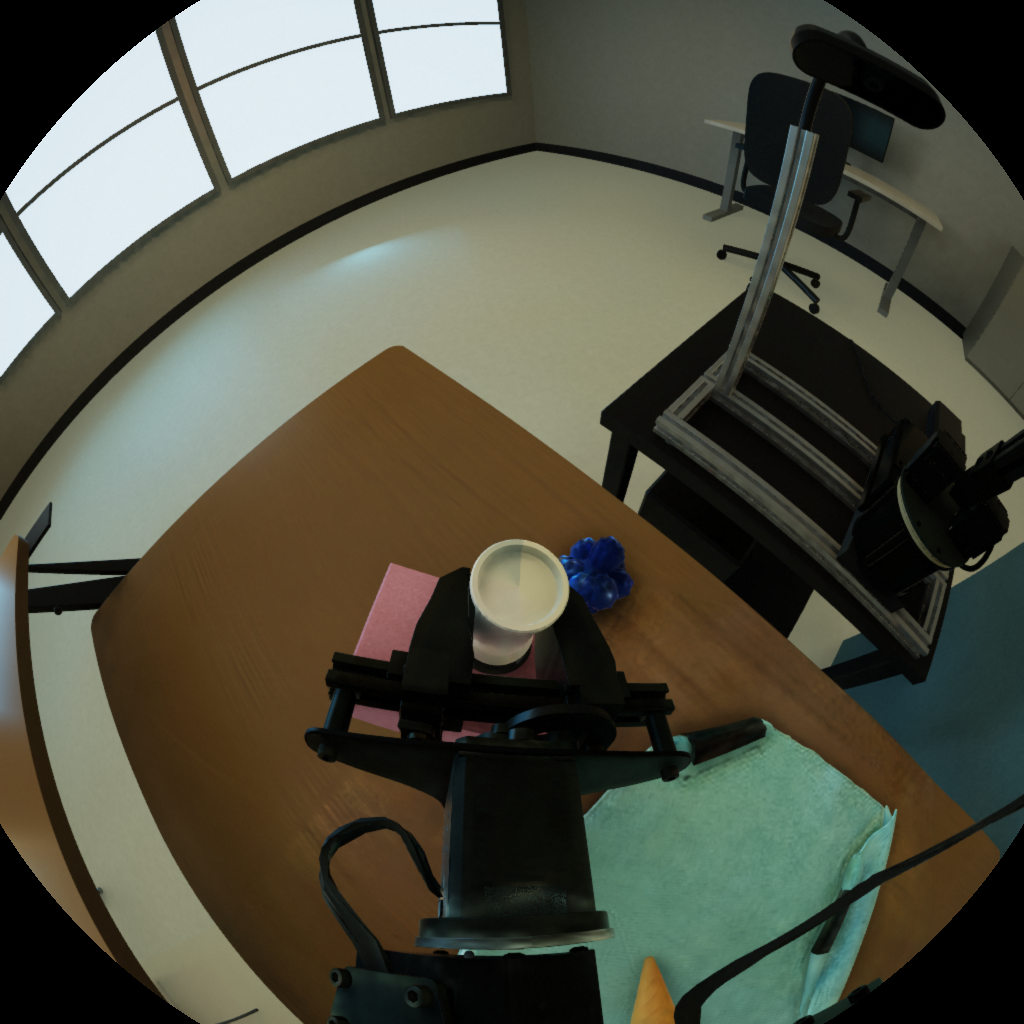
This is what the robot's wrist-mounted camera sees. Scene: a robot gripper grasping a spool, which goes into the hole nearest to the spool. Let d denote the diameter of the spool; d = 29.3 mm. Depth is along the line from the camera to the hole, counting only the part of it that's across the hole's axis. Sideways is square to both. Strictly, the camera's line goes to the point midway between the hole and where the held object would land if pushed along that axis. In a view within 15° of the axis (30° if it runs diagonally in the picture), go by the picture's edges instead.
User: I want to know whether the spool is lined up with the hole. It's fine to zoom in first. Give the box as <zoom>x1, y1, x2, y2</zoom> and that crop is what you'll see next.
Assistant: <zoom>410, 540, 620, 750</zoom>
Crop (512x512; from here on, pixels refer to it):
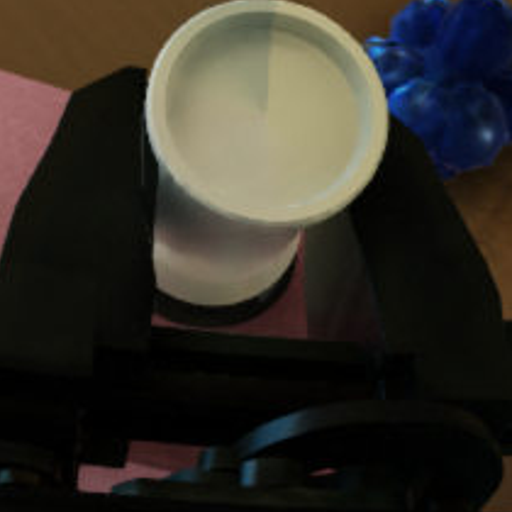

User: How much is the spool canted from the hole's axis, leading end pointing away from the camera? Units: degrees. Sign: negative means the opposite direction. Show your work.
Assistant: If it were straight, the spool would be seen about 33° from end-on
It's seen about 17° from end-on
Its rear end leans 33 - 17 = 16° towards the camera, so its leading end points away from the camera
=> 16
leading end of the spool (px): (210, 217)
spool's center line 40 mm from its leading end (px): (256, 134)
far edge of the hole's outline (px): (233, 170)
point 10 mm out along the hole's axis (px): (214, 206)
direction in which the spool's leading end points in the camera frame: [-0.18, 0.52, 0.84]
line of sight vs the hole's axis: 31 degrees
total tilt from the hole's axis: 15 degrees
